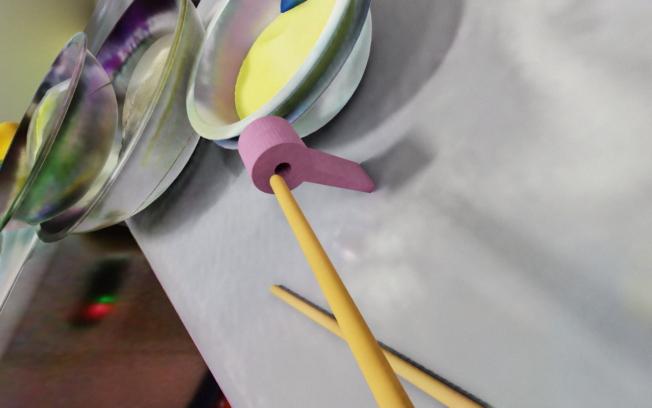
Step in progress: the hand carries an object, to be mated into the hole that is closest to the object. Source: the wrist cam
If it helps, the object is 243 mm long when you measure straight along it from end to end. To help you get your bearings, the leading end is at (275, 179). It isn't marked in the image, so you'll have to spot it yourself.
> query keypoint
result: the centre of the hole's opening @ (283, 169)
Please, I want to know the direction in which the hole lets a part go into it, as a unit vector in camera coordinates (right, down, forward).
[-0.42, -0.66, 0.63]

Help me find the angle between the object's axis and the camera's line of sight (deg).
34°

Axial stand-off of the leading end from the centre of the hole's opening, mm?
8.4 mm

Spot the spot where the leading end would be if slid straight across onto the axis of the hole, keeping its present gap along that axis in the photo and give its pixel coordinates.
(288, 179)

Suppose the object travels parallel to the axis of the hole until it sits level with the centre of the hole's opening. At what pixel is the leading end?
(269, 168)

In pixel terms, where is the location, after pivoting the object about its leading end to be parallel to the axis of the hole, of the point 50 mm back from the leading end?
(317, 258)

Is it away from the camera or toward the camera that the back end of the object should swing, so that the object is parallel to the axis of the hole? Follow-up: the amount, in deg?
away, 9°

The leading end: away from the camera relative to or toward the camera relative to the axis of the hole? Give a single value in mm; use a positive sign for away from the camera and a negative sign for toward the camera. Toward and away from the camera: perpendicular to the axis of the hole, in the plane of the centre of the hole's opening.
-4.7

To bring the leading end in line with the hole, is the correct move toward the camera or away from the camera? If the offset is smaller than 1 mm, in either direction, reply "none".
away
